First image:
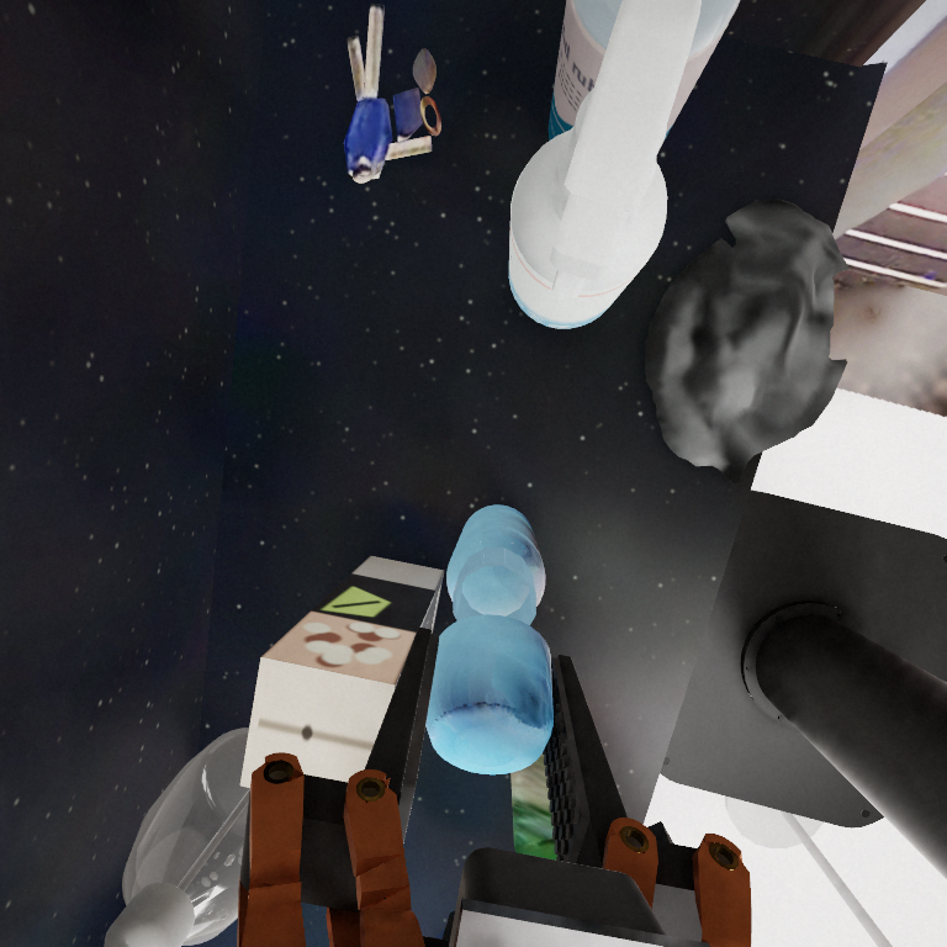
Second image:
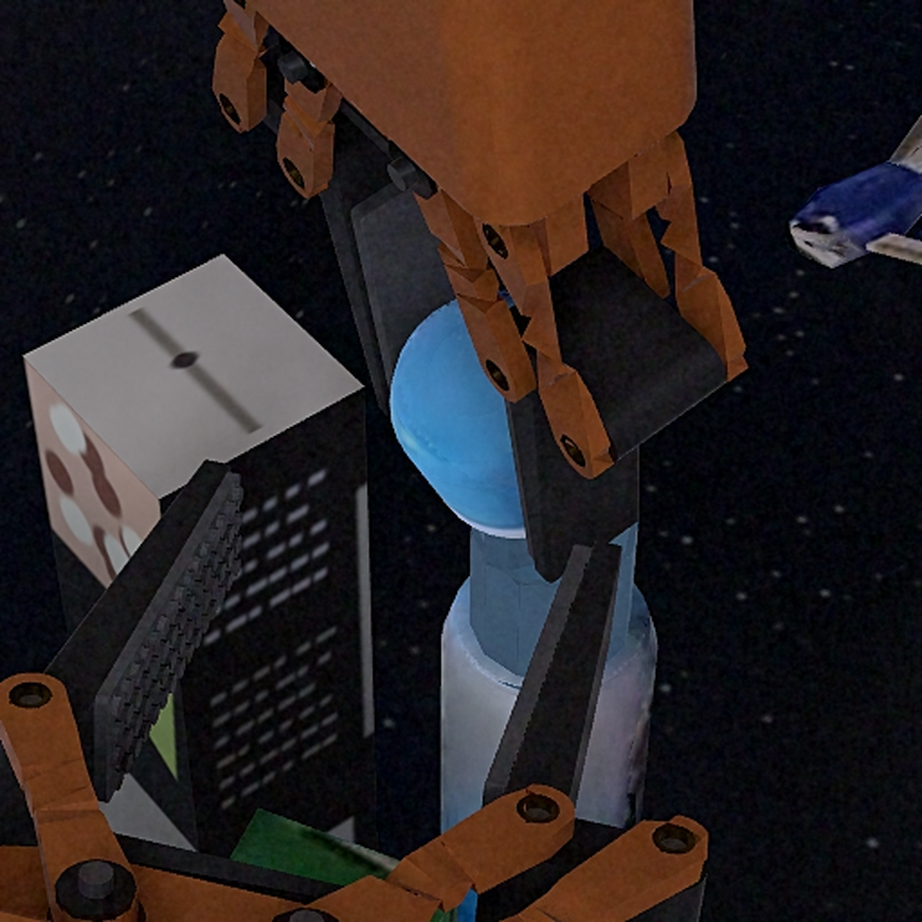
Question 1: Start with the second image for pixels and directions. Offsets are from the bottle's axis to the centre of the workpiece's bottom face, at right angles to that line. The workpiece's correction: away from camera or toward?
Away from the camera.

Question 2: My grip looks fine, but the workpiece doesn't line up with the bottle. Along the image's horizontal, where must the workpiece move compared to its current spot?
To the right of it.

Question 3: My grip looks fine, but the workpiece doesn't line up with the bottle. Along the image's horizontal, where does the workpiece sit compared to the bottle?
To the left of it.

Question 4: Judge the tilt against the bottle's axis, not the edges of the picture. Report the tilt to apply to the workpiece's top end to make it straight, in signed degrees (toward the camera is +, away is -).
-20°

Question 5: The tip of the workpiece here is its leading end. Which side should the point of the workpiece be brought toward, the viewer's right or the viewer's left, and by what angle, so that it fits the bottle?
The viewer's left, 17°

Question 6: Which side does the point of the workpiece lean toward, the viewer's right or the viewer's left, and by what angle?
The viewer's right, 17°

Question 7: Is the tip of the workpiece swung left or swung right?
It's swung right.
